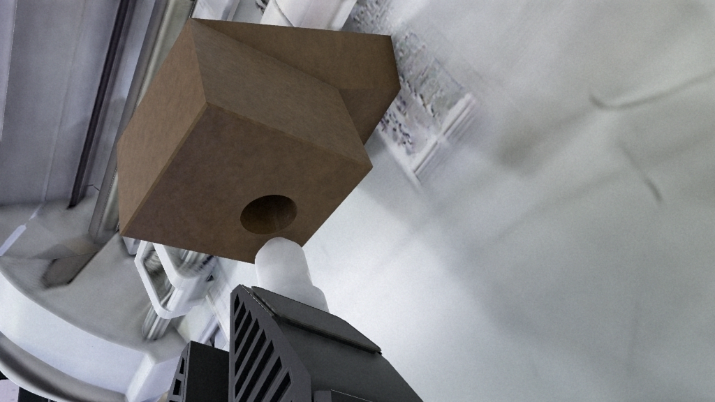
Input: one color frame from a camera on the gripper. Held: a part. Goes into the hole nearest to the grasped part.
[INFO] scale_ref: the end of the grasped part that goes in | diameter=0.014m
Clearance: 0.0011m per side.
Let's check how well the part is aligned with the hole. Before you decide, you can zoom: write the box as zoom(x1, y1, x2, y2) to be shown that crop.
zoom(210, 150, 380, 320)
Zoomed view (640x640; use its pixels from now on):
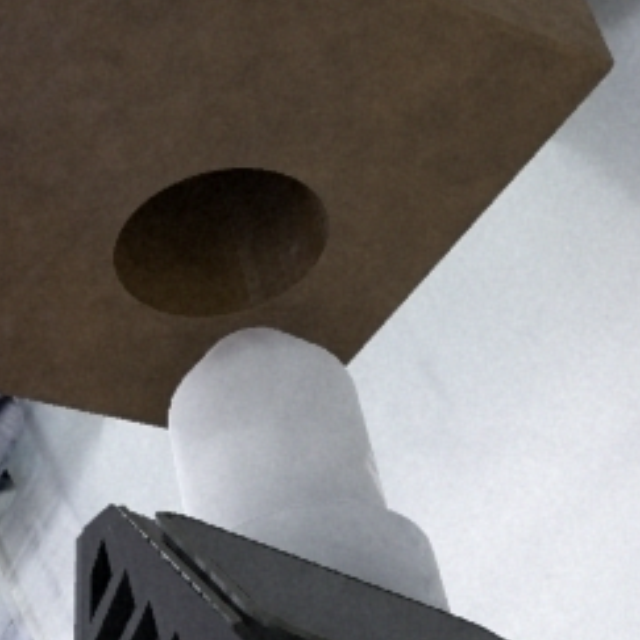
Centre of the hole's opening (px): [222, 244]
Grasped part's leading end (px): [250, 352]
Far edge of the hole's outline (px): [240, 311]
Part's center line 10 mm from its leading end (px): [273, 455]
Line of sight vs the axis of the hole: 49°
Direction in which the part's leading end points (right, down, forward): [-0.26, -0.70, 0.66]
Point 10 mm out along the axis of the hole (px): [249, 345]
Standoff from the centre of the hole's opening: 5.5 mm
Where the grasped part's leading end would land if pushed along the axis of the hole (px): [236, 299]
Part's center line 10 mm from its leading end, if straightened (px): [277, 456]
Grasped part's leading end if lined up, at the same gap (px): [236, 298]

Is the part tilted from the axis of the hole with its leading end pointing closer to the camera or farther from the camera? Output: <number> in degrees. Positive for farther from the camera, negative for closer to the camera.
+1

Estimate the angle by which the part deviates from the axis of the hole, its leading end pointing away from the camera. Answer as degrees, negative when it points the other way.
+1

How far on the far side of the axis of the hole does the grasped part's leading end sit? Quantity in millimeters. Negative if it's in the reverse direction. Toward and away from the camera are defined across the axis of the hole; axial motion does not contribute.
+6.6
